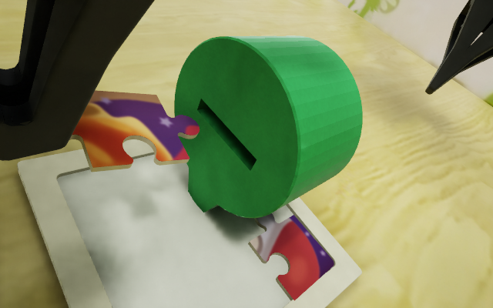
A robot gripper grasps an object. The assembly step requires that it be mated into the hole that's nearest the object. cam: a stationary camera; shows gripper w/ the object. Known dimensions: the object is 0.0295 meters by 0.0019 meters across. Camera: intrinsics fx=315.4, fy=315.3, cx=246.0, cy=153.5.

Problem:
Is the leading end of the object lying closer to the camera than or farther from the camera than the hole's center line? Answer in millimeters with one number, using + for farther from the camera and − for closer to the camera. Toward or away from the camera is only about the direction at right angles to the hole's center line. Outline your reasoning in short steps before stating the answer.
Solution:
Leading end at (197, 126), hole at (224, 133)
Gap along the axis ≈ 6.6 mm
Pushed straight in, it lands at (211, 123)
Its miss has a component of 10.3 px farther from the camera
Scale that way ≈ 1.68 px/mm
Offset = 10.3 / 1.68 = 6.1 mm
So: +6.1
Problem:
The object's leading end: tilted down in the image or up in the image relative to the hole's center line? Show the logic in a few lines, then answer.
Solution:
Leading end at (197, 126)
30 mm back along its center line: (113, 127)
If it were straight, that would be at (116, 146)
The difference has a component of 19.4 px up in the image
At about 3.41 px/mm, that's 19.4 / 3.41 = 5.7 mm
Its rear end leans asin(5.7 / 30) = 11° that way, so its leading end points down in the image
So: down
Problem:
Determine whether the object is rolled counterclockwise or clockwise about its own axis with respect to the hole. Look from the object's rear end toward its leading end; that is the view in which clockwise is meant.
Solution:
clockwise
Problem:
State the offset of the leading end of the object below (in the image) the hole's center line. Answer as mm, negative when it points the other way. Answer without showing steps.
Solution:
-4.8
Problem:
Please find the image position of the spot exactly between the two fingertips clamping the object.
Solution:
(31, 137)
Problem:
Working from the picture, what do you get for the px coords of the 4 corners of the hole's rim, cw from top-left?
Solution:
(201, 98), (256, 159), (250, 171), (197, 110)
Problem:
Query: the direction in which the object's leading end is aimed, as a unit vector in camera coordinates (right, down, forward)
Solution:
[0.72, -0.06, 0.69]
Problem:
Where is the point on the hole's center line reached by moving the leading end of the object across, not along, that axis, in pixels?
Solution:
(210, 137)
